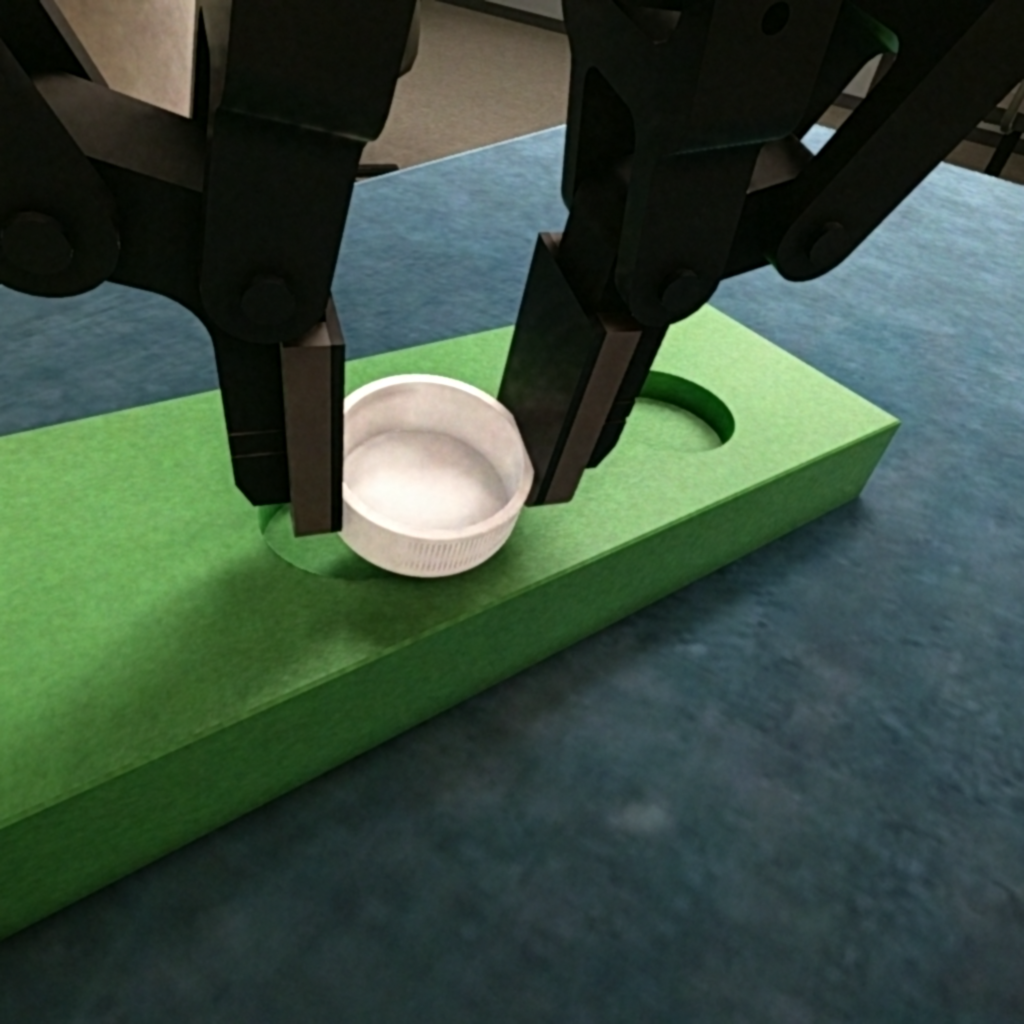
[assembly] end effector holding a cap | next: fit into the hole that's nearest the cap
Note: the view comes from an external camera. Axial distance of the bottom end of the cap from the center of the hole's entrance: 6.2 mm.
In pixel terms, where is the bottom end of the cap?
(421, 500)
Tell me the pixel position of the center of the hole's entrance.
(357, 509)
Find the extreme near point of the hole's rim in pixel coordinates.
(351, 579)
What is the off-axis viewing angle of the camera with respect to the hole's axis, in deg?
48°
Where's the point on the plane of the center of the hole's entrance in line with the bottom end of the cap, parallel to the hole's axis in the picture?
(419, 528)
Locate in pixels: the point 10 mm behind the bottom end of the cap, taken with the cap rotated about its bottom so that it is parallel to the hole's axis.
(424, 452)
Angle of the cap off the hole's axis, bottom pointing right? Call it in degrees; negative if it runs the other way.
-3
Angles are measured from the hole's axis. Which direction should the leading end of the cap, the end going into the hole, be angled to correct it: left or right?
right
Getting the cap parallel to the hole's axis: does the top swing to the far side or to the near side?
far side
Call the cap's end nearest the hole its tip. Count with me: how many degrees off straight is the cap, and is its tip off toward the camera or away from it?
13 degrees, away from the camera.
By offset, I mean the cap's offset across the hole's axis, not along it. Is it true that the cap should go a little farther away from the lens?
Yes
